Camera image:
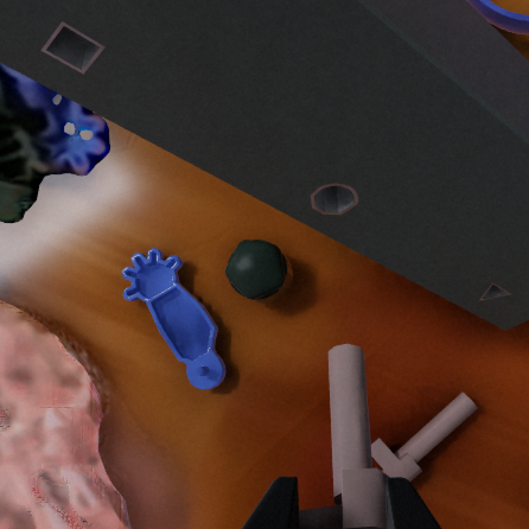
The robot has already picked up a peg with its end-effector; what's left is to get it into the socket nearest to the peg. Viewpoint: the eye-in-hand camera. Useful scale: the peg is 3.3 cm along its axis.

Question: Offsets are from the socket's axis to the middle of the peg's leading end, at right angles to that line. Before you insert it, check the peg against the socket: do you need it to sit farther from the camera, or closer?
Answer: Closer

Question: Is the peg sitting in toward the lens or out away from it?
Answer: out

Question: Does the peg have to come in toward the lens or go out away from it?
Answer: in

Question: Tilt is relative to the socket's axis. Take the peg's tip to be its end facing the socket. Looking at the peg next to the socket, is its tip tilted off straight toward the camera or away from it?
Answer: Its tip is tilted off away from the camera.

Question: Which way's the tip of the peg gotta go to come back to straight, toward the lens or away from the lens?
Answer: Toward
